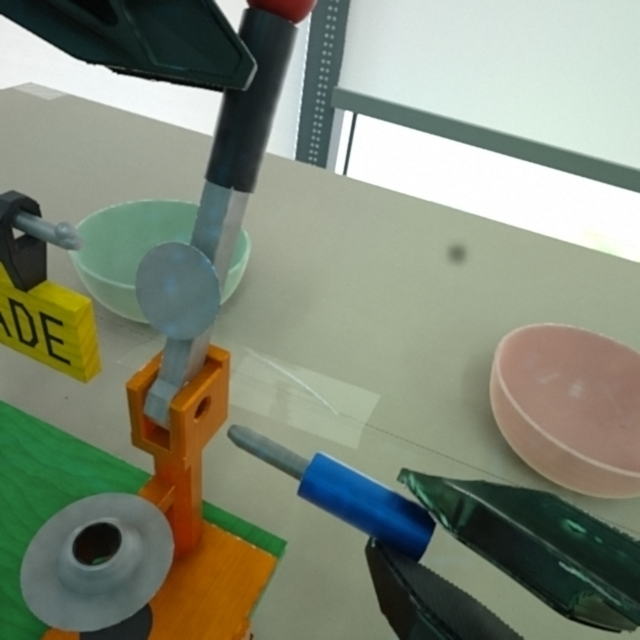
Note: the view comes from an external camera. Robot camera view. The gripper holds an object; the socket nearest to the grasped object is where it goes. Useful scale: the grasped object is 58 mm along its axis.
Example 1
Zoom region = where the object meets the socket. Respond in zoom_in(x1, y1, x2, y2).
zoom_in(140, 320, 330, 510)
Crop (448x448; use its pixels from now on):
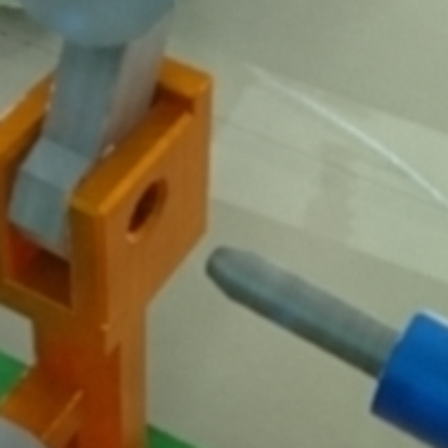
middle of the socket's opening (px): [147, 209]
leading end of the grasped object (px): [212, 259]
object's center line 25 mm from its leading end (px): [401, 362]
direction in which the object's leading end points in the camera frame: [-0.88, -0.41, 0.24]
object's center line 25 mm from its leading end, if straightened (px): [407, 350]
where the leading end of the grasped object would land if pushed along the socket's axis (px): [145, 227]

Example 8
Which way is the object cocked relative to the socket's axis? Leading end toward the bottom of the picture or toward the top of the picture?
up

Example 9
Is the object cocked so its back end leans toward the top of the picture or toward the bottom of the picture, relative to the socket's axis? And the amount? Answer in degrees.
down, 3 degrees

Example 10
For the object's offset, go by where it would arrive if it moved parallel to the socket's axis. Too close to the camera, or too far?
Too far.

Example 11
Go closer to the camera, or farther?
Closer.

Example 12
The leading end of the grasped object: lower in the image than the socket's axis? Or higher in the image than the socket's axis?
lower

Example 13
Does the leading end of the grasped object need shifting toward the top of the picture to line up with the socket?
yes
